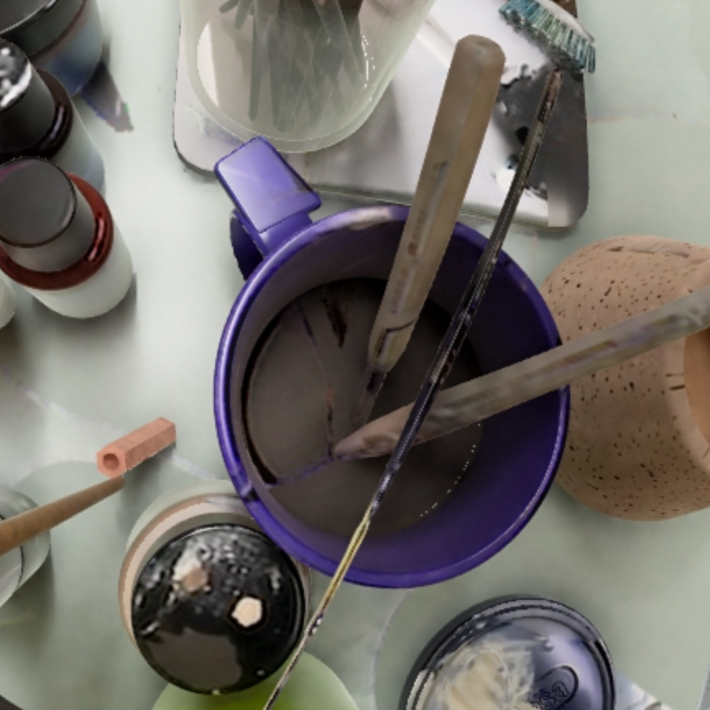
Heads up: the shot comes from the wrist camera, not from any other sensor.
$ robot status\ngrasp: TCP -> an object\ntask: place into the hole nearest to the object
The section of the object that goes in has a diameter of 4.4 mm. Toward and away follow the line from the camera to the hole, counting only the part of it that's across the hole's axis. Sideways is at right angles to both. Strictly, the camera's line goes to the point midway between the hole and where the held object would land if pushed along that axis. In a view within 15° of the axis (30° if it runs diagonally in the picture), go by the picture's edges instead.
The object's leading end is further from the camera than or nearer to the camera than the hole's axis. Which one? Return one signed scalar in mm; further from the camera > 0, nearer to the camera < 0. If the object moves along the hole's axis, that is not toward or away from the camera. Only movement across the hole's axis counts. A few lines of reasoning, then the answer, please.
Leading end at (120,482), hole at (110,461)
Gap along the axis ≈ 1.4 mm
Pushed straight in, it lands at (122,480)
Its miss has a component of 0.3 px nearer to the camera
Scale that way ≈ 3.08 px/mm
Offset = 0.3 / 3.08 = 0.1 mm
Final answer: -0.1
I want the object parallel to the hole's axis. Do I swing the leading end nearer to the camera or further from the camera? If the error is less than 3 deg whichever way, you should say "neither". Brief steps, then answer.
If it were straight, the object would be seen about 29° from end-on
It's seen about 20° from end-on
Its tail end leans 29 - 20 = 9° nearer to the camera, so its leading end points further from the camera
Final answer: nearer
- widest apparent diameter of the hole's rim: 18 px
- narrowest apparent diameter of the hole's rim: 16 px
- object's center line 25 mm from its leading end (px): (90,496)
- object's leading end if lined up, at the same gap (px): (108,463)
